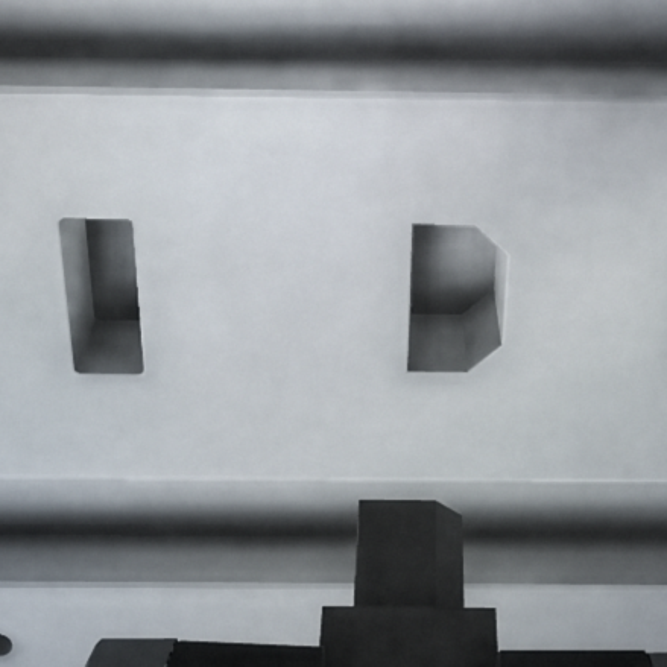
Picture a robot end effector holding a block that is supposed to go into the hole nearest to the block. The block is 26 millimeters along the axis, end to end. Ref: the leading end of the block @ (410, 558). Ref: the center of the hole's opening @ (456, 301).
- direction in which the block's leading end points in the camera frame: [0.01, -0.61, 0.79]
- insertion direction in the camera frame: [-0.02, -0.41, 0.91]
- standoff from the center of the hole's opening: 34.4 mm
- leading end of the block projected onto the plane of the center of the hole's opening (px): (405, 315)
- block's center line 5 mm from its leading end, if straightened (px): (412, 607)
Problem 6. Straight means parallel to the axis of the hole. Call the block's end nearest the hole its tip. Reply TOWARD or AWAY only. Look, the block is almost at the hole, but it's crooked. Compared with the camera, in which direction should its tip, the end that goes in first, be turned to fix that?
AWAY
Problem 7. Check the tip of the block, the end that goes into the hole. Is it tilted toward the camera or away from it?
Toward the camera
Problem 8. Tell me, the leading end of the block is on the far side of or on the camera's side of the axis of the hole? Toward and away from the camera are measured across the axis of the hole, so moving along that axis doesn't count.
far side
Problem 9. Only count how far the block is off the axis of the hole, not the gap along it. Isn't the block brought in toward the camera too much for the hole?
No
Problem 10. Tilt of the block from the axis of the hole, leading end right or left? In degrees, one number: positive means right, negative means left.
2
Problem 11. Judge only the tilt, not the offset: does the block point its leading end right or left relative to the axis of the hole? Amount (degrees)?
right, 2 degrees
